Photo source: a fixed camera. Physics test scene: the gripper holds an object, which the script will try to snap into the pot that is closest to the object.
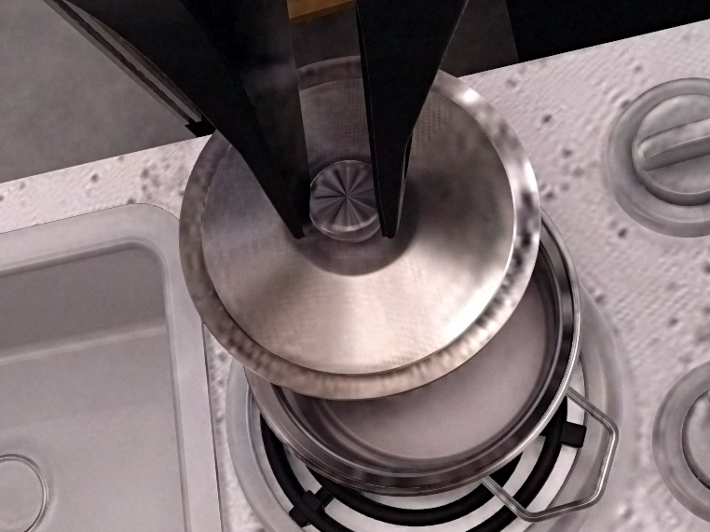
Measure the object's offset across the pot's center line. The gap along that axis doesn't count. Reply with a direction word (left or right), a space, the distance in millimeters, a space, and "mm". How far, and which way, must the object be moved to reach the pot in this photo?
right 4.8 mm

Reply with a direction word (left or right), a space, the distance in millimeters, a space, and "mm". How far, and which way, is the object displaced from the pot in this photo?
left 4.8 mm

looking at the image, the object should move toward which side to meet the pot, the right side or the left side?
the right side

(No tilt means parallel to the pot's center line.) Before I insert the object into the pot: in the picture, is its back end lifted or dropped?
Lifted

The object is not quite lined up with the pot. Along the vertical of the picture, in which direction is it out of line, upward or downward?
Upward

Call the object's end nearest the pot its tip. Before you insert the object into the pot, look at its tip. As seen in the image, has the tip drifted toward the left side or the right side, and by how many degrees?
The left side, 7 degrees

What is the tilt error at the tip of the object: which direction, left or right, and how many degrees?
Left, 7°
